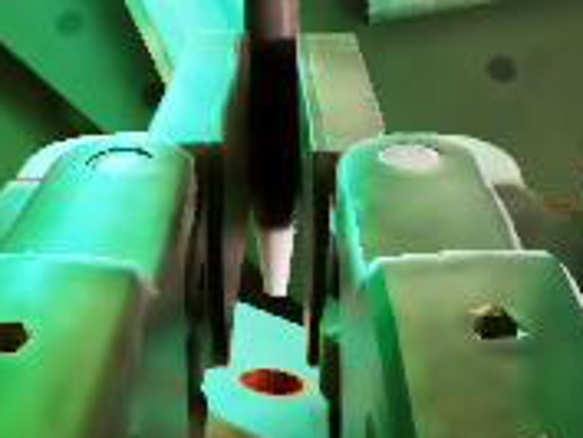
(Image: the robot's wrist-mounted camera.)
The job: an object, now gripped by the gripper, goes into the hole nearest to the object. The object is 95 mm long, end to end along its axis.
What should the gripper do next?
Swing the object's back end 3° right, pivoting on its leading end. Then guide it straight in.
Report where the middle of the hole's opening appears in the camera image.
(271, 381)
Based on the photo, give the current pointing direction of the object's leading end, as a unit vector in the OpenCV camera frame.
[0.02, 1.00, -0.01]
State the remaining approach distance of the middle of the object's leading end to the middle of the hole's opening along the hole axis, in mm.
11 mm
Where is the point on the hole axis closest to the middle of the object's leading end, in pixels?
(274, 294)
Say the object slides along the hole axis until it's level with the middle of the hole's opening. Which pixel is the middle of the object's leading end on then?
(272, 382)
